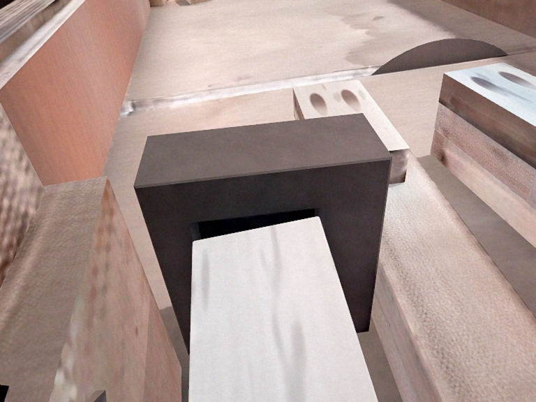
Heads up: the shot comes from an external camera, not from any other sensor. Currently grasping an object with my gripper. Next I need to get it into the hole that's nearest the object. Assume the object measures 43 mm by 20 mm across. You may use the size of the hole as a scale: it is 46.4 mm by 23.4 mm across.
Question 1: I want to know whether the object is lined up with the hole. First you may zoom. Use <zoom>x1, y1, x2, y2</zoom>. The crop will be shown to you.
<zoom>130, 102, 430, 402</zoom>
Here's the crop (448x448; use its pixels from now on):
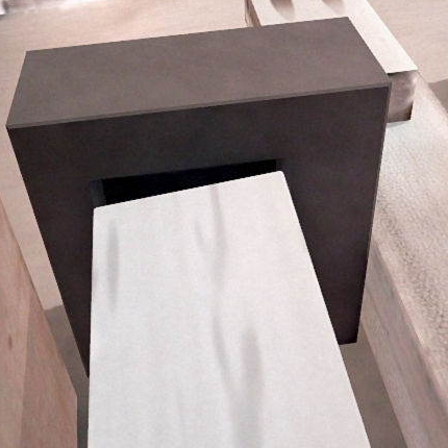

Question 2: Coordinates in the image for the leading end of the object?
(195, 218)

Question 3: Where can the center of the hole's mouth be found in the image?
(194, 206)

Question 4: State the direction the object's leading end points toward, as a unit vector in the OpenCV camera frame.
[-0.12, -0.65, 0.75]

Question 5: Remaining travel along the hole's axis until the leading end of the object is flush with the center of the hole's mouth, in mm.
4 mm

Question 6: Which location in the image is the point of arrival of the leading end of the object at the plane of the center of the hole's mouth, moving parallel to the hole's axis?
(193, 206)

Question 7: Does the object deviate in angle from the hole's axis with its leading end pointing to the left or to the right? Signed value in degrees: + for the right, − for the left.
-1

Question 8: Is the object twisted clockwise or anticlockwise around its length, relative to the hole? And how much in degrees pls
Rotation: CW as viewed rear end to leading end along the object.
6° anticlockwise

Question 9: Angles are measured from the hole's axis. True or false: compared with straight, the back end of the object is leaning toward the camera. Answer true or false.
false

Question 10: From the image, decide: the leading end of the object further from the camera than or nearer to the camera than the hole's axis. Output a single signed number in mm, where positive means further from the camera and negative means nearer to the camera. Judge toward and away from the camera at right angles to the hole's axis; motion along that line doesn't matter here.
0

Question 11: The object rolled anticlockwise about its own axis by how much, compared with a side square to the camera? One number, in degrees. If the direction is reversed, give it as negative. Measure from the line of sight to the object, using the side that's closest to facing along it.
4

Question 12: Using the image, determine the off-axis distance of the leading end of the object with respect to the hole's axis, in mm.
0
